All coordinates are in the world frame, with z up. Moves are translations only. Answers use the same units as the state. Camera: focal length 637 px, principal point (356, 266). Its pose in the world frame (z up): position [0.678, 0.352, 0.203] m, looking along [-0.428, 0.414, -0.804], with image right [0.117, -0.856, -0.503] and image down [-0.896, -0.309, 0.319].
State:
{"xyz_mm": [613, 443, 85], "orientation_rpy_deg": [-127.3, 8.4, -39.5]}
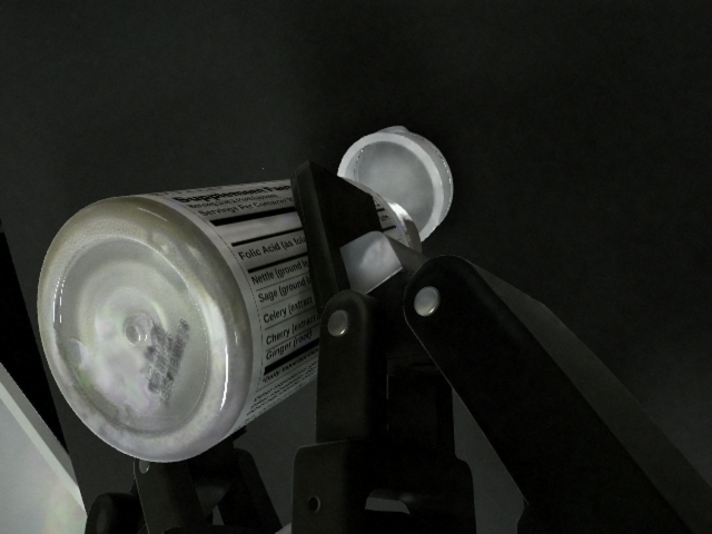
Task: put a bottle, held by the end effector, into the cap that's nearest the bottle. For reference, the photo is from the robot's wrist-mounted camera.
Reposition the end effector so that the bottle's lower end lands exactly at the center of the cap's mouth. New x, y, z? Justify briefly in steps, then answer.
Now at [613, 443, 85]
Move by [13, 7, -20]
x: 613 + 13 = 626
y: 443 + 7 = 450
z: 85 - 20 = 65
Final answer: [626, 450, 65]
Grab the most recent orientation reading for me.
[-127.3, 8.4, -39.5]
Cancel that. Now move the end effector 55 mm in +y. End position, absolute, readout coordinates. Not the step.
[613, 498, 85]
